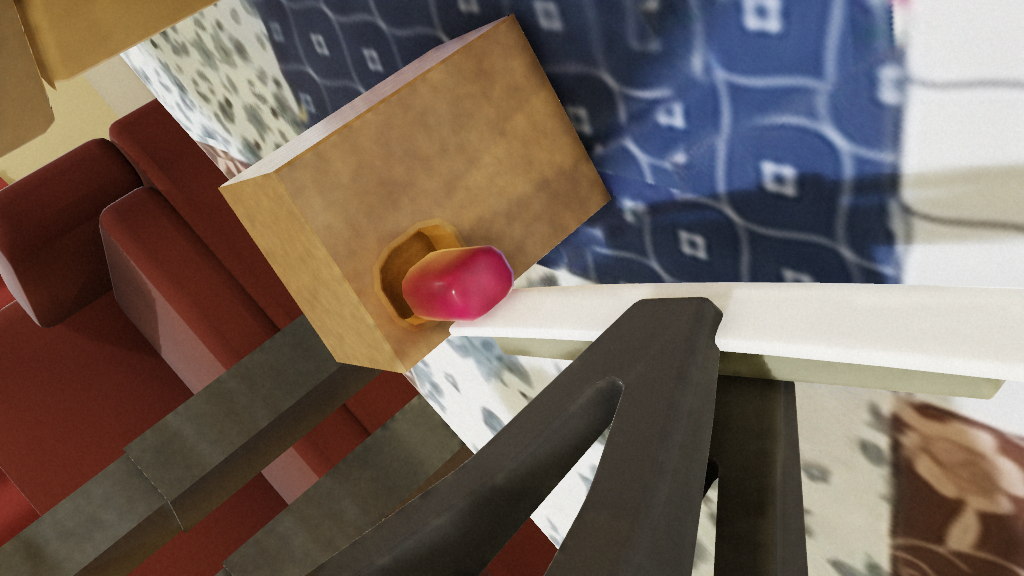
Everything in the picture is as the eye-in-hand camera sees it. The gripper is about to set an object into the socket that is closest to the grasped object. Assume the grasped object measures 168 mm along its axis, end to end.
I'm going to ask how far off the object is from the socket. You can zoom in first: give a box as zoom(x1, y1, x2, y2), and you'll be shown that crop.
zoom(330, 140, 600, 410)
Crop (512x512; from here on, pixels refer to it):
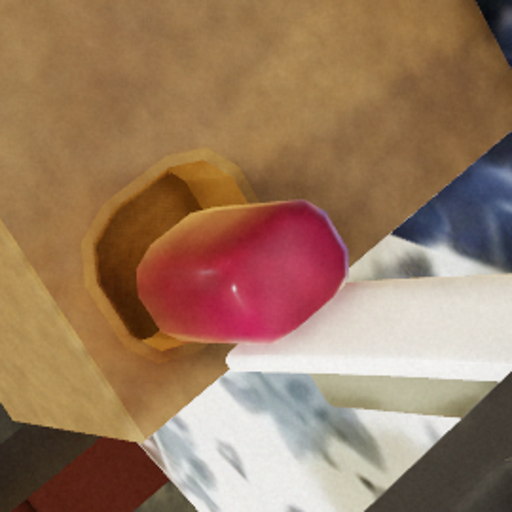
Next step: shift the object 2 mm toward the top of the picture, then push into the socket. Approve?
Yes. It's already straight, so go ahead.
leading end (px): (191, 273)
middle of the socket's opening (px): (182, 254)
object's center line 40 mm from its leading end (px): (419, 273)
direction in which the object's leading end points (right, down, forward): [-0.56, 0.00, 0.83]
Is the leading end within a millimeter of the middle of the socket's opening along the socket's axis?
yes
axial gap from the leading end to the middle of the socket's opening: 0 mm
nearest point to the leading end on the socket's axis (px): (184, 254)
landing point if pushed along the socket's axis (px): (189, 273)
